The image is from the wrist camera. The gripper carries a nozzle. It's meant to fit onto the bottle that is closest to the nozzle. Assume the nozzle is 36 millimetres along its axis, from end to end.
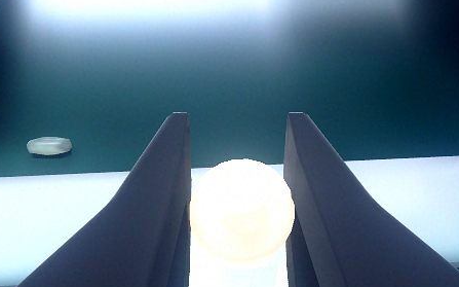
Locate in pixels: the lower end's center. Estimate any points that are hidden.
[238, 221]

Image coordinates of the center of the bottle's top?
[254, 239]

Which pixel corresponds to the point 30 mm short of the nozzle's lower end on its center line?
[239, 199]

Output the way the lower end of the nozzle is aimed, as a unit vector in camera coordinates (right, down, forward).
[0.00, 0.16, 0.99]

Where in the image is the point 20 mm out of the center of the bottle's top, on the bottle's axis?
[258, 167]

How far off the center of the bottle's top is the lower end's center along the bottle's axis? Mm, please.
5.6 mm

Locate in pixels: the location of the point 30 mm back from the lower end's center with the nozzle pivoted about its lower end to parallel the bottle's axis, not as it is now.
[241, 98]

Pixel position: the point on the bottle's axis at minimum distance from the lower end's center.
[255, 220]

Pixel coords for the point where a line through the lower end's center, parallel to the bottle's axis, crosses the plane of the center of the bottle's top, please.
[237, 239]

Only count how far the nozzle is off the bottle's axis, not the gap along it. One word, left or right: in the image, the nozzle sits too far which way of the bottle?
left

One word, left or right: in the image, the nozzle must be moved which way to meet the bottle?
right

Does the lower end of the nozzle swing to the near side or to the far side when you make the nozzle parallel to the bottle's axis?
Near side

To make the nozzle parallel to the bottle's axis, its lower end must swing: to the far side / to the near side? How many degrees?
Near side, 31°

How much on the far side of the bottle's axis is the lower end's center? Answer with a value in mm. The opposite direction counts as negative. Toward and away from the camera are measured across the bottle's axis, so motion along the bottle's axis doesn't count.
-0.2

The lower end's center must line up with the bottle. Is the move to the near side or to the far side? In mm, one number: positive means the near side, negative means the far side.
-0.2

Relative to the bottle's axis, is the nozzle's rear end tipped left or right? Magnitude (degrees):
Right, 1°
